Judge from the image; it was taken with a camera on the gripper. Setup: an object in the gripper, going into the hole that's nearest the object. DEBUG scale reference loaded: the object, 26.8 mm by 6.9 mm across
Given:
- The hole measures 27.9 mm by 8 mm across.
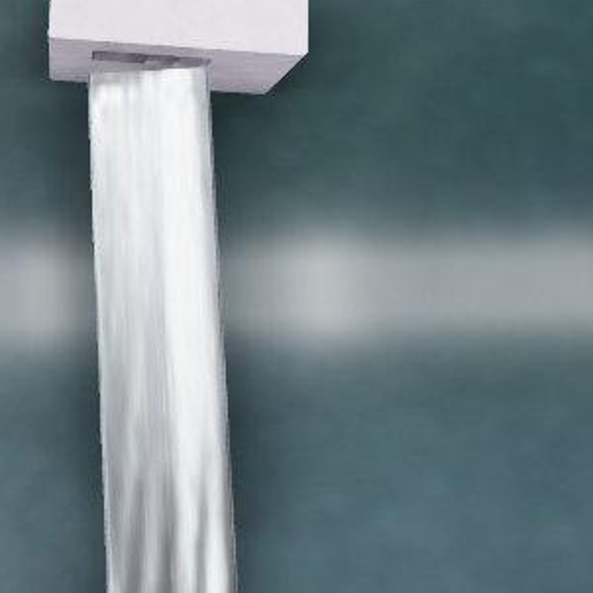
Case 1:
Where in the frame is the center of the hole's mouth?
[150, 59]
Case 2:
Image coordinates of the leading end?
[148, 73]
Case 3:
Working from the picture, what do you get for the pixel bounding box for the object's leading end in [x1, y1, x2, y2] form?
[87, 67, 208, 79]
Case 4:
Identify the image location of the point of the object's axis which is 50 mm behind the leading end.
[158, 299]
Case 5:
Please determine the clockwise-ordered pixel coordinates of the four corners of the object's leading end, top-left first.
[87, 74], [208, 67], [207, 73], [90, 79]
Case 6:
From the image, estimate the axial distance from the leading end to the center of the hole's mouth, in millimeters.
5.8 mm
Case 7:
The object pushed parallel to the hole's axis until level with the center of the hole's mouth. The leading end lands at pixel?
[149, 48]
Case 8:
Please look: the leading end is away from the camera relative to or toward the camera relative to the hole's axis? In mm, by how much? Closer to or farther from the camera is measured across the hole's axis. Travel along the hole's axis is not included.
Toward, 8.0 mm
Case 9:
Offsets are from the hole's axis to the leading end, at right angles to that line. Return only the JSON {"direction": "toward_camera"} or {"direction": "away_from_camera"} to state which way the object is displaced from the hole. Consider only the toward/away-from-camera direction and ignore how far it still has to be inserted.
{"direction": "toward_camera"}
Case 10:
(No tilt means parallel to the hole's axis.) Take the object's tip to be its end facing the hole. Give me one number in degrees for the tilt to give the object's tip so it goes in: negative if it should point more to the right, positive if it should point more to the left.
-5°
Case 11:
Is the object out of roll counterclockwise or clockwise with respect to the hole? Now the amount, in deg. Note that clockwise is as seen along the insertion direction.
Counterclockwise, 8°
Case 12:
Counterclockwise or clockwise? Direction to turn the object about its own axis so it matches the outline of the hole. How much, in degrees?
Clockwise, 8°
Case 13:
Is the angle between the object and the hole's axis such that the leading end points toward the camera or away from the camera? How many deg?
Toward, 4°
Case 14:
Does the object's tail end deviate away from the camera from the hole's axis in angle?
Yes
